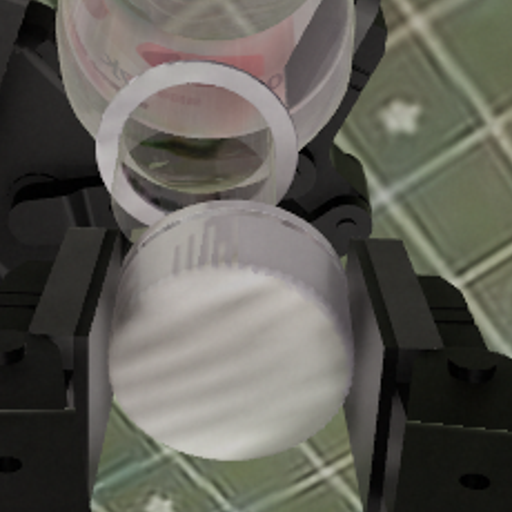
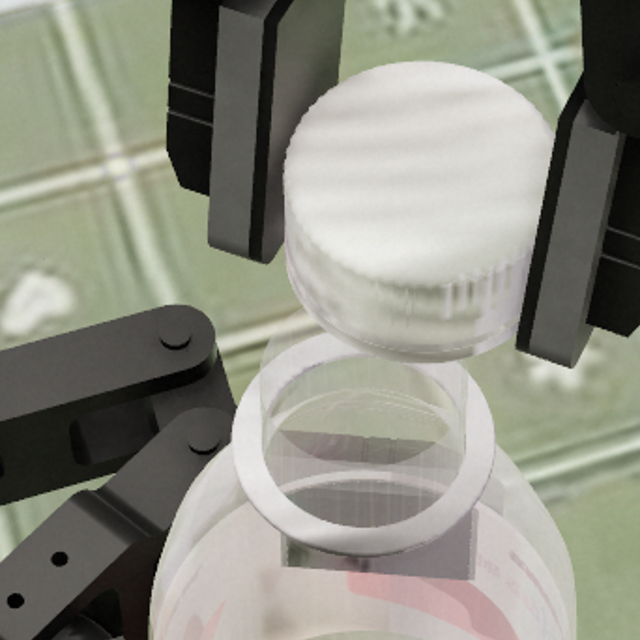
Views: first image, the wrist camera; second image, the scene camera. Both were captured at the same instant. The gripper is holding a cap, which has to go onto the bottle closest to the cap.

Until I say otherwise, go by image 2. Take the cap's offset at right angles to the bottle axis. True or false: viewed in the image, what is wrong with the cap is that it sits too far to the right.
True
